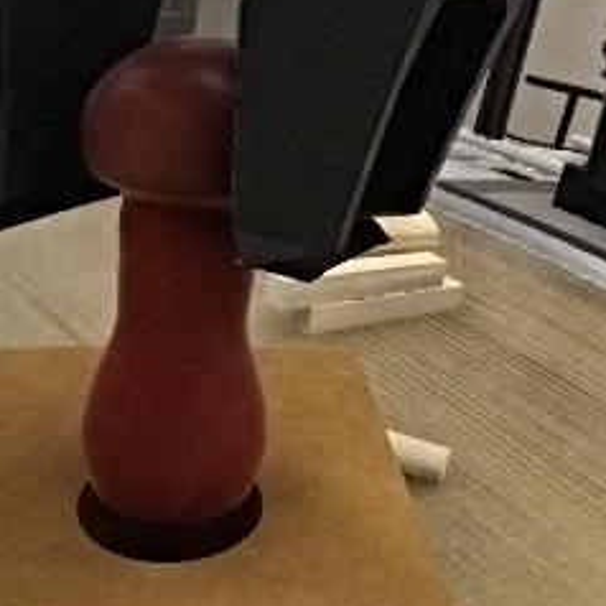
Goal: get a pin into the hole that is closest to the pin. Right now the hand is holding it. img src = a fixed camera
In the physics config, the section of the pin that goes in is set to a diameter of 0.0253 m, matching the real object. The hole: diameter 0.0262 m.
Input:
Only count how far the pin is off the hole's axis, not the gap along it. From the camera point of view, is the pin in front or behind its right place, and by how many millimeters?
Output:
Behind, 1.9 mm

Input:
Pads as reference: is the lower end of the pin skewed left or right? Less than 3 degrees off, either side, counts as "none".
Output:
none

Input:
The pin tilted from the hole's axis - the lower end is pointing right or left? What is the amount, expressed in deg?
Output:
left, 1 degree
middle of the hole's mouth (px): [169, 501]
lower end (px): [172, 475]
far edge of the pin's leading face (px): [172, 431]
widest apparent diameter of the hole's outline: 186 px
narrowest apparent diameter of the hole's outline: 112 px
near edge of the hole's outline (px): [170, 563]
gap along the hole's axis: 3.1 mm
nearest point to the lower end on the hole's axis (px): [169, 483]
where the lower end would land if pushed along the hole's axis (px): [172, 494]
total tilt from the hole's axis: 1 degree
